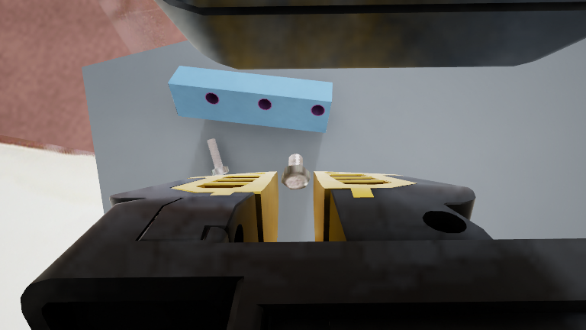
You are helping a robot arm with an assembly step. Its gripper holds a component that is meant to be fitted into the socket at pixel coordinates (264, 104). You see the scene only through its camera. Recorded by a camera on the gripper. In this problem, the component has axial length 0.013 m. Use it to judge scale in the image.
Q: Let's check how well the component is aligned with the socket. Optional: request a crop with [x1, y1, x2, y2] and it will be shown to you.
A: [240, 80, 370, 210]
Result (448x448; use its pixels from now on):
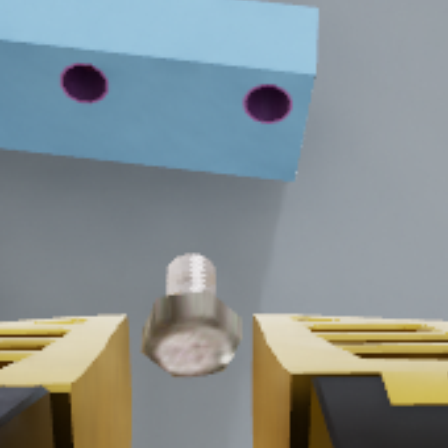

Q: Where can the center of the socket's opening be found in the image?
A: (84, 83)

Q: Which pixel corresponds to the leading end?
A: (191, 272)

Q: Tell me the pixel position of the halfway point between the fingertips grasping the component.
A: (191, 354)

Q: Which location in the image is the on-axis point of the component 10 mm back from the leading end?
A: (191, 330)

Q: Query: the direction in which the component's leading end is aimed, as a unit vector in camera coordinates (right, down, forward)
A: [0.01, -0.70, 0.72]

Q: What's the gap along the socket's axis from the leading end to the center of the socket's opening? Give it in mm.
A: 39.2 mm

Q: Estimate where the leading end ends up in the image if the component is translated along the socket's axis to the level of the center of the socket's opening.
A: (217, 76)

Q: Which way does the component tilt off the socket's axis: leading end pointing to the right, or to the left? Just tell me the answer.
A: left

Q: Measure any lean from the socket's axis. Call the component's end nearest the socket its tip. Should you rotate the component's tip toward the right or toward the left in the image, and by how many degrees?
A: Toward the right, 5°

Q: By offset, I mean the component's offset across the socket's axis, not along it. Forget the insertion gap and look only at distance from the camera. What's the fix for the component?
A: Move it away from the camera.

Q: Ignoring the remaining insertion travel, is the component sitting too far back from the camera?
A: No.

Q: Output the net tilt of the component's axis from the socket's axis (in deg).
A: 8
